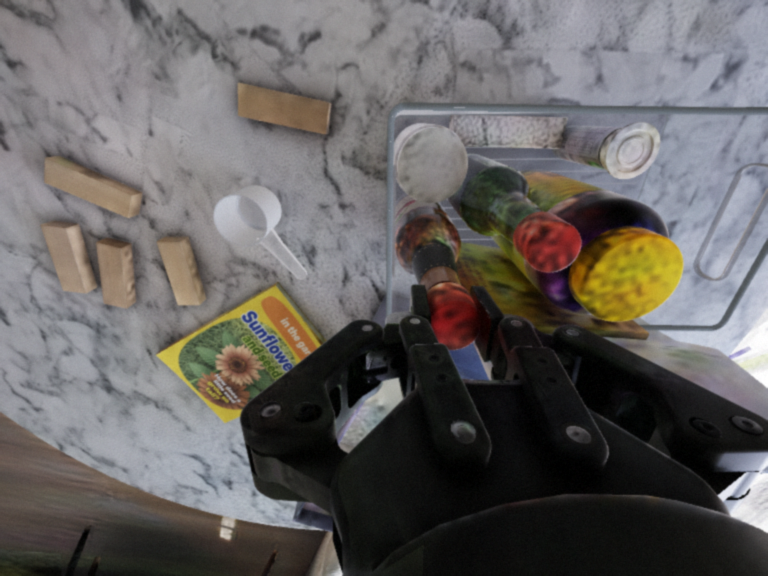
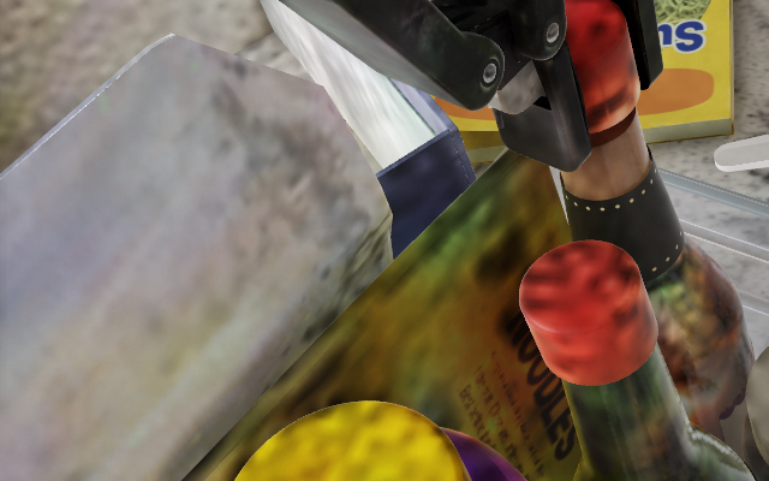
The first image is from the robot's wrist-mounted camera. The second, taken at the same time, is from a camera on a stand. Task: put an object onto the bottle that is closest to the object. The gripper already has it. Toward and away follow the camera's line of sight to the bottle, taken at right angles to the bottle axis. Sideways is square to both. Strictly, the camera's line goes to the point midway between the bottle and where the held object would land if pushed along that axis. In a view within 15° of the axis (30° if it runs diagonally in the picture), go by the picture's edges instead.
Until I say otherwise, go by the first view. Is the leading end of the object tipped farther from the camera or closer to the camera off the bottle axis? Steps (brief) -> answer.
Leading end at (446, 305)
20 mm back along its center line: (453, 325)
If it were straight, that would be at (453, 328)
The difference has a component of 2.5 px closer to the camera
At about 1.82 px/mm, that's 2.5 / 1.82 = 1.4 mm
Its rear end leans asin(1.4 / 20) = 4° that way, so its leading end points farther from the camera
Answer: farther
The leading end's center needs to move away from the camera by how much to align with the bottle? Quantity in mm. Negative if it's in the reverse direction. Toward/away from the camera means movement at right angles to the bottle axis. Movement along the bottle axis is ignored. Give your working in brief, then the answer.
The first view: leading end at (446, 305), bottle at (444, 299)
The second view: leading end at (584, 95), bottle at (590, 115)
Let g be the gap along the axis, d the offset away from the first view's camera, and s the offset to the right in the first view
s ≈ -0.3 mm
In the first view it looks 3.4 mm out along the axis: 0.51 g + 0.86 d = 3.4
In the second view it looks 4.9 mm out along the axis: 0.74 g + 0.28 d - 0.61 s = 4.9
Solving: g = 6.3 mm, d = 0.2 mm
Answer: -0.2
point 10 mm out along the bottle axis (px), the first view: (448, 308)
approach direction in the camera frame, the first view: [0.00, -0.46, 0.89]
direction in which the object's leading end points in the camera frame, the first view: [0.02, -0.40, 0.92]
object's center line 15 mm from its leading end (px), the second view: (574, 47)
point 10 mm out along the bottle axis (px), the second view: (581, 84)
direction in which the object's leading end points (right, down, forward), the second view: [0.25, 0.64, 0.73]
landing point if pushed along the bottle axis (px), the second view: (590, 115)
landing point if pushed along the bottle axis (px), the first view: (444, 299)
